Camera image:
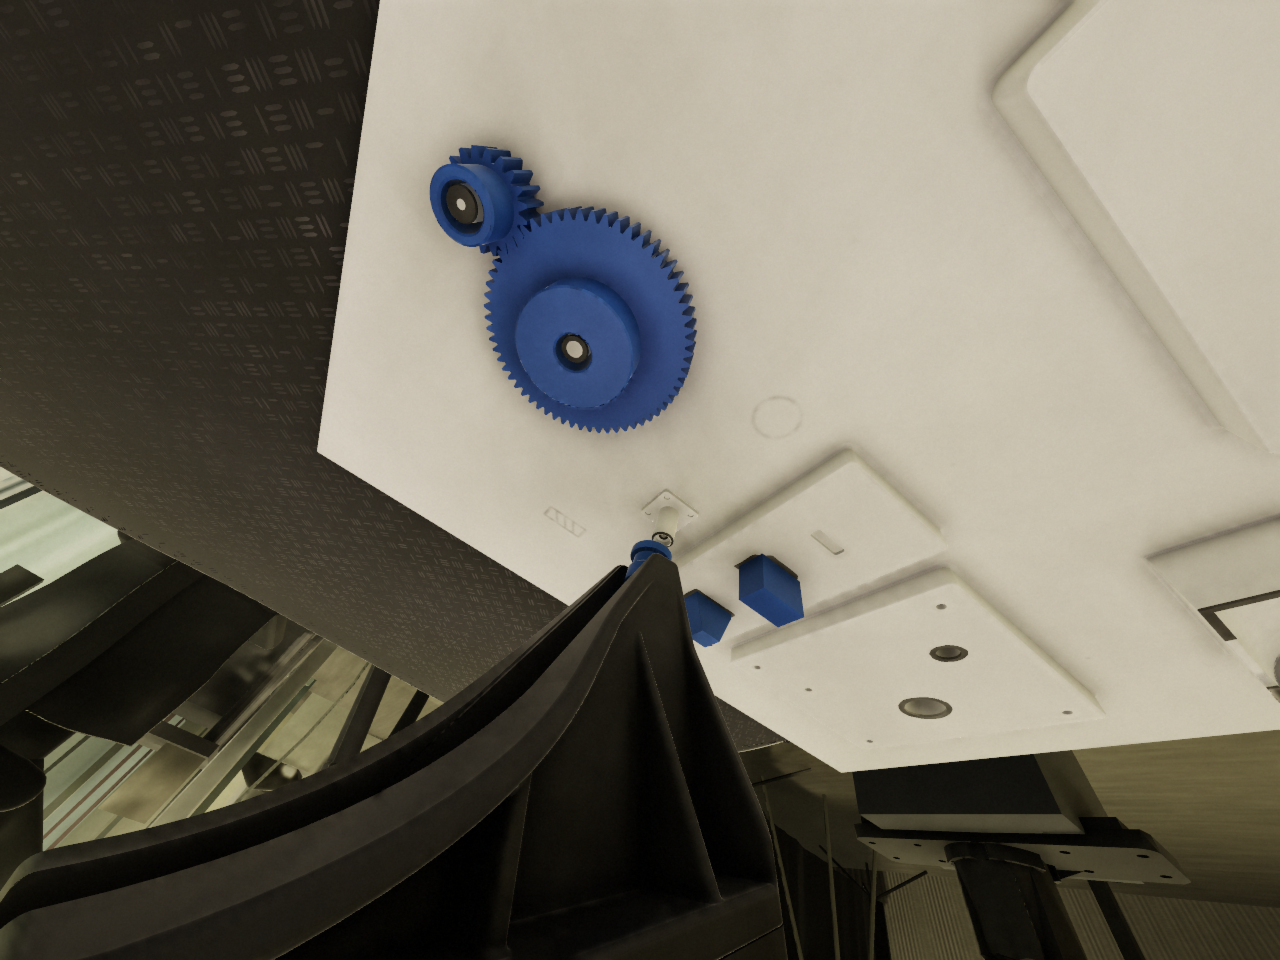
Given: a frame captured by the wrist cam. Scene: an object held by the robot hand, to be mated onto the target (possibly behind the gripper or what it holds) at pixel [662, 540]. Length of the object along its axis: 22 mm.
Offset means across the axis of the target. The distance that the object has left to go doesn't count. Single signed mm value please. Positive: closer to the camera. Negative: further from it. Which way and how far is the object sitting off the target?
1.7

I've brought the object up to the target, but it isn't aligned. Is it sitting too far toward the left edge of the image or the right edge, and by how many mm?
The left edge, 2.6 mm
